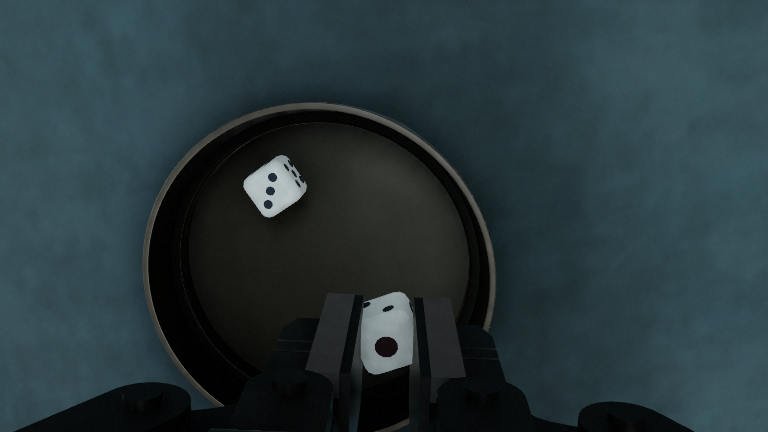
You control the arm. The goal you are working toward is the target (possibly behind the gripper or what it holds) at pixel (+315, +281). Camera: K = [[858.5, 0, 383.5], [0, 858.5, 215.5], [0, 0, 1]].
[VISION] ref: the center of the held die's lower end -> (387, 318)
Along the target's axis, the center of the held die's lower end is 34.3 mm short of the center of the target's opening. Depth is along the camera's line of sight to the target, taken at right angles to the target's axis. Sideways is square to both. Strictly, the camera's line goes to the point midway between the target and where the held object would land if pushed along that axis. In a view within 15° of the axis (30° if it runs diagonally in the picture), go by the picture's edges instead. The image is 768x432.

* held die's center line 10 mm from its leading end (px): (386, 344)
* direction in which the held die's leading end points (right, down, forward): [0.02, -0.34, 0.94]
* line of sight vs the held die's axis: 27 degrees
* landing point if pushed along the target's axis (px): (401, 264)
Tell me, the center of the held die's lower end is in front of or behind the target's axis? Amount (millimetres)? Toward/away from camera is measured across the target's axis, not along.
11.6 mm in front
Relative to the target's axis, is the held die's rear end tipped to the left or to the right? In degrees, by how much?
6 degrees right
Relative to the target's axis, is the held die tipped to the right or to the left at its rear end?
right
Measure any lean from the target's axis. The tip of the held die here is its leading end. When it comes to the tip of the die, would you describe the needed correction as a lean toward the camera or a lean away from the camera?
Away
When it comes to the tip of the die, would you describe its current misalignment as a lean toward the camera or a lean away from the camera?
Toward
